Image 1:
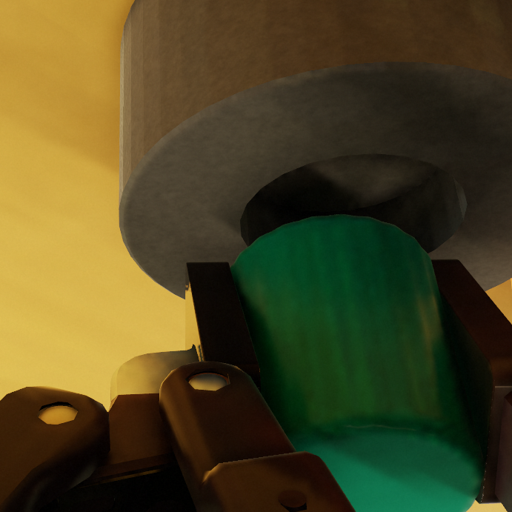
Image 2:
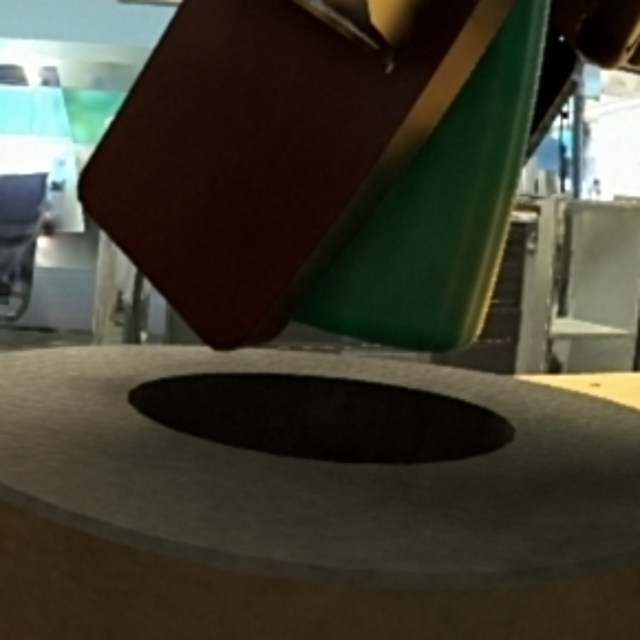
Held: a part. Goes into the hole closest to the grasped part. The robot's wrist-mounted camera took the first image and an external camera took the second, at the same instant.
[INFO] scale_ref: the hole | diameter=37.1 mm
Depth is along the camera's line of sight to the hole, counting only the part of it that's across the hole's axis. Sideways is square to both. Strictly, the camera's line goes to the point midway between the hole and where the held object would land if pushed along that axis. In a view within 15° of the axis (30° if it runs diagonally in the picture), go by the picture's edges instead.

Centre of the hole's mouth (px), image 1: (352, 220)
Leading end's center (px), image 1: (326, 285)
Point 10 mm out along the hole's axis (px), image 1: (360, 273)
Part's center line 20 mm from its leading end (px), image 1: (344, 385)
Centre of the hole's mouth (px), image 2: (322, 408)
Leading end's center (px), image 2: (312, 298)
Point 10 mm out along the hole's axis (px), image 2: (333, 301)
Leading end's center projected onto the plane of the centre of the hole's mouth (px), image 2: (302, 394)
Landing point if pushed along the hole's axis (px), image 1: (320, 234)

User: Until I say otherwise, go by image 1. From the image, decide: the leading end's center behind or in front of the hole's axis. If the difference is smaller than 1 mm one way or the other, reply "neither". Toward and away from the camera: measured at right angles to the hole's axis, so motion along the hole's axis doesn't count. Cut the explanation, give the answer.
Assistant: Behind

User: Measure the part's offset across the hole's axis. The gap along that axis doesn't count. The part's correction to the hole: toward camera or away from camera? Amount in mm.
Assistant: Toward camera, 3.2 mm.

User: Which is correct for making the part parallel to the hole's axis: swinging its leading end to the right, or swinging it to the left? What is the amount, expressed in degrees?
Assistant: Right, 2.4°

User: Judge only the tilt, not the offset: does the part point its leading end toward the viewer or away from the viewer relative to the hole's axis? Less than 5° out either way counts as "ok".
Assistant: Away

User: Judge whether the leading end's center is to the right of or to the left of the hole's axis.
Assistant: Left

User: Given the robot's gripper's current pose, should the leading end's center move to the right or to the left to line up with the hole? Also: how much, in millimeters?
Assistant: Right, 5.6 mm

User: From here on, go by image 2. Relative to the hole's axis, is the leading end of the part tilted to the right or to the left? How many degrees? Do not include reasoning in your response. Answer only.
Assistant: Left, 12.1°

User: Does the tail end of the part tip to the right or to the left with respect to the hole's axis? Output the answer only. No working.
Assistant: Right

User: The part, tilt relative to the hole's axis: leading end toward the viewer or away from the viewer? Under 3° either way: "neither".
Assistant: Away

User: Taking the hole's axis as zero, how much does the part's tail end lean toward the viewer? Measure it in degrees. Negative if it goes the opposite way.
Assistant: 4.8

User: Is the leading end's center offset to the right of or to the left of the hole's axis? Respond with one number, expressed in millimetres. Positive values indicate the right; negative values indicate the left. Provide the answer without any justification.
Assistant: -2.1

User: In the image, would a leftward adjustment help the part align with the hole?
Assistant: No
